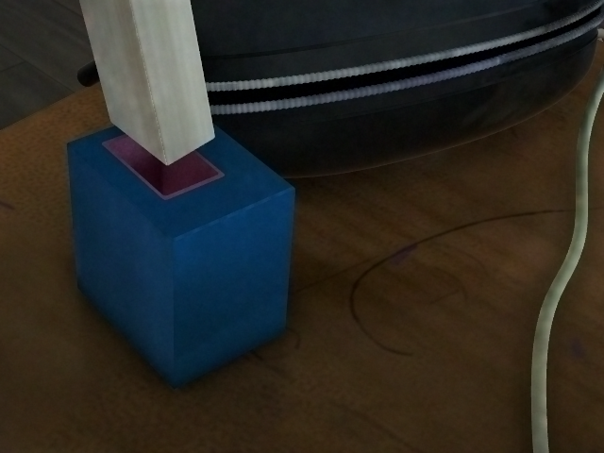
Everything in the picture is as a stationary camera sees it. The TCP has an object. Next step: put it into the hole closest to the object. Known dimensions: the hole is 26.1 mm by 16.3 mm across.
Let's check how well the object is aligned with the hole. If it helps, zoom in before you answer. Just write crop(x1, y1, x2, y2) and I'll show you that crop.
crop(0, 0, 330, 330)
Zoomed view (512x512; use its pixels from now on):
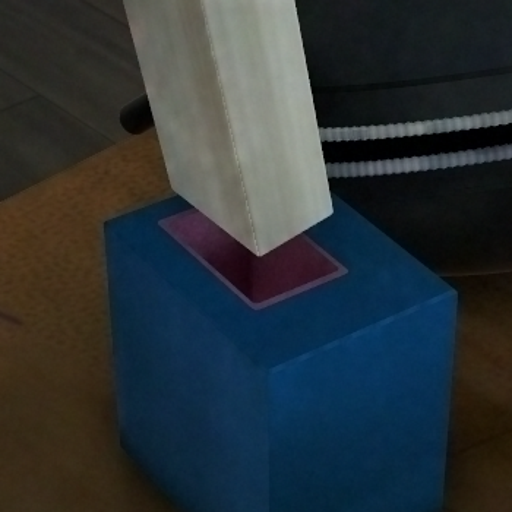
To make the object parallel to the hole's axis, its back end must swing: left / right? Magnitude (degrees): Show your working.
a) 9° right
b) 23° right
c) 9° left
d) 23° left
Bottom at x=251, y=201
30 mm back along its center line: x=216, y=43
If it were straight, that would be at x=249, y=32
The difference has a component of 33.0 px left
At about 6.87 px/mm, that's 33.0 / 6.87 = 4.8 mm
Its back end leans asin(4.8 / 30) = 9° that way, so its bottom points right
Final answer: a
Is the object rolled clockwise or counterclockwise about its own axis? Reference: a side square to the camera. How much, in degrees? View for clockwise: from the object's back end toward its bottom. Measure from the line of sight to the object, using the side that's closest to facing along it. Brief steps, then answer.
Across its bottom, its midline runs from x=213, y=223 to x=289, y=180
Square to the camera, that would run from x=205, y=211 to x=297, y=192
So it's rolled about 28° counterclockwise
Final answer: counterclockwise, 28°
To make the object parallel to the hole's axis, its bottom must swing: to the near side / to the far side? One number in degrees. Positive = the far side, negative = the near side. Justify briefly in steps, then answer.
If it were straight, the object would be seen about 56° from end-on
It's seen about 52° from end-on
Its back end leans 56 - 52 = 4° to the near side, so its bottom points to the far side
Final answer: -4
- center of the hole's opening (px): x=251, y=246
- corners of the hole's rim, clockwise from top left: x=164, y=224, x=248, y=193, x=340, y=269, x=255, y=304
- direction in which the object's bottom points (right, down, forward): [0.09, 0.72, 0.69]
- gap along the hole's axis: 8.6 mm
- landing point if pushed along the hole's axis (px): x=252, y=246
